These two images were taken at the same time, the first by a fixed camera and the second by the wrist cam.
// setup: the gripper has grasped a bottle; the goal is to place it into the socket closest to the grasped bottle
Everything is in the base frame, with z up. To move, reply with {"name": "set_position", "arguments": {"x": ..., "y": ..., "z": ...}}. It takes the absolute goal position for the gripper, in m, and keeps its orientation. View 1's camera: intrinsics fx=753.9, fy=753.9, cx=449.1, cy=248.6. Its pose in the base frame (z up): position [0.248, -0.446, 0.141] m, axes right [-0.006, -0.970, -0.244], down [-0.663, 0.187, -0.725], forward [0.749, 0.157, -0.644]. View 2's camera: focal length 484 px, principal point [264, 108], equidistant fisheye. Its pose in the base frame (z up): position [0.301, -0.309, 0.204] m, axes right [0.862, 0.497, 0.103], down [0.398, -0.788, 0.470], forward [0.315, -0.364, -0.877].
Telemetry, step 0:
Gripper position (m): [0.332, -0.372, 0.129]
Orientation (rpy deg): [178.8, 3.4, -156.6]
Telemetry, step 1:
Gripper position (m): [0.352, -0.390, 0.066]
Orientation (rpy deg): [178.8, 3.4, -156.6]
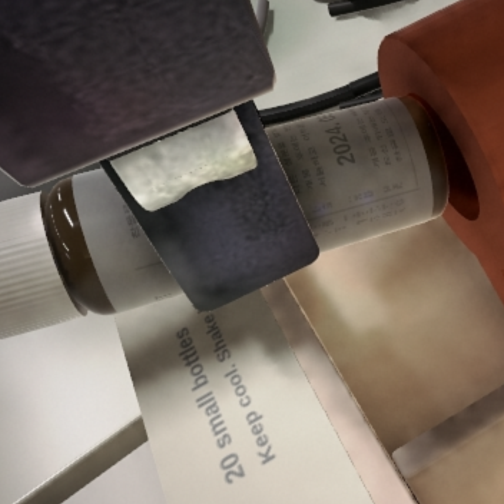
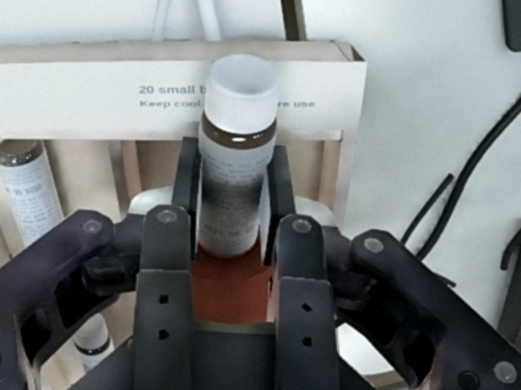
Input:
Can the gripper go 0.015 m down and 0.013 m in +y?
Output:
{"name": "set_position", "arguments": {"x": 0.352, "y": -0.377, "z": 0.051}}

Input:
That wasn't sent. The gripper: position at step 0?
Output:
[0.332, -0.372, 0.129]
